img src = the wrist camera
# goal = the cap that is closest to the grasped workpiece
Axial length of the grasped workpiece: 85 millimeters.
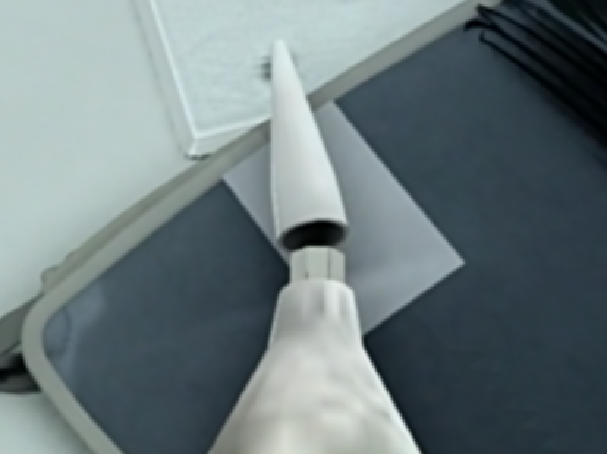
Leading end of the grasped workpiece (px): (317, 259)
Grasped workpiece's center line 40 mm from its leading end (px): (314, 435)
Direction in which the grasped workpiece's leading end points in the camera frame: [0.06, -0.92, 0.38]
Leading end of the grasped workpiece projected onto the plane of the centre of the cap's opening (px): (313, 238)
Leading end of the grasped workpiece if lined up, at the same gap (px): (316, 257)
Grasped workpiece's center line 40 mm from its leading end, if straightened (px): (349, 434)
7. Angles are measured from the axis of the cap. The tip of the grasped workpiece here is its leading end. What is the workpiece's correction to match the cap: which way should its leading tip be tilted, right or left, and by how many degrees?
Left, 10 degrees
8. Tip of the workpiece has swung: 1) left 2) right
2
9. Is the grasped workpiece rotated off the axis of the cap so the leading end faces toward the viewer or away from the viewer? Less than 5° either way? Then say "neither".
neither
